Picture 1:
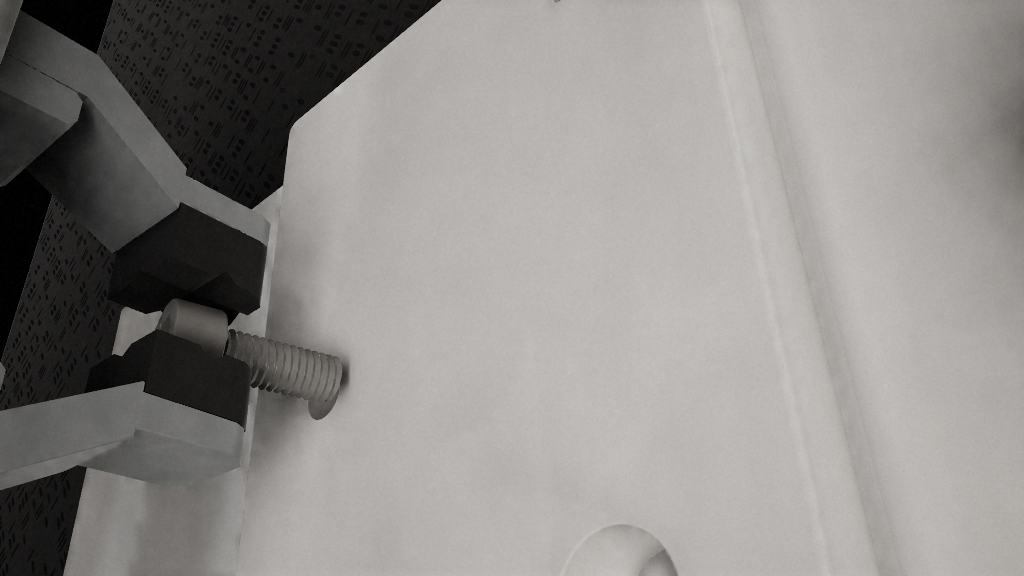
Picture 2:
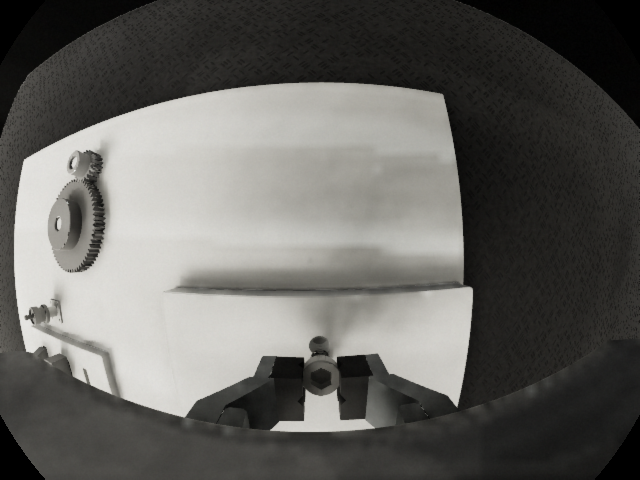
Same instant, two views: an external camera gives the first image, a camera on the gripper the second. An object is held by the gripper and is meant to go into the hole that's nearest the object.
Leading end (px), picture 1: [330, 380]
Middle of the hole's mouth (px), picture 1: [323, 393]
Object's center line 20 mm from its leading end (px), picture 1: [214, 351]
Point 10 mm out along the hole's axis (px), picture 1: [273, 377]
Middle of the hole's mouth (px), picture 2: [319, 345]
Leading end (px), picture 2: [320, 358]
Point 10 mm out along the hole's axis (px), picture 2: [319, 354]
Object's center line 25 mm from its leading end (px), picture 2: [321, 375]
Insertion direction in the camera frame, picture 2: [-0.01, 0.04, 1.00]
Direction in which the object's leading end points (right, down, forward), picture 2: [-0.01, 0.22, 0.98]
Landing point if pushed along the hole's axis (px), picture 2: [319, 356]
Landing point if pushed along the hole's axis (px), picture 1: [341, 384]

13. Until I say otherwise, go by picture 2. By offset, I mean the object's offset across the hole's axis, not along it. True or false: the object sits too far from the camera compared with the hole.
True

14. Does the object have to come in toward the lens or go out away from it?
in

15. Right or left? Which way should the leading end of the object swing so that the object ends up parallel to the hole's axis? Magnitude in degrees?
Right, 0.3 degrees

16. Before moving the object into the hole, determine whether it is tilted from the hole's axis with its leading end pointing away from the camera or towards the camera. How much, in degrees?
Away, 10.1 degrees

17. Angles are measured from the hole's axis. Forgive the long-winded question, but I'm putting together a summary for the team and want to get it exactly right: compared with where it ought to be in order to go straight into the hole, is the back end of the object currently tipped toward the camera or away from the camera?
Toward

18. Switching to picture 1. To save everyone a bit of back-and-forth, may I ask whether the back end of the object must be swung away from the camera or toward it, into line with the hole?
Toward

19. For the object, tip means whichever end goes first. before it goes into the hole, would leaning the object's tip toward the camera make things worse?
yes
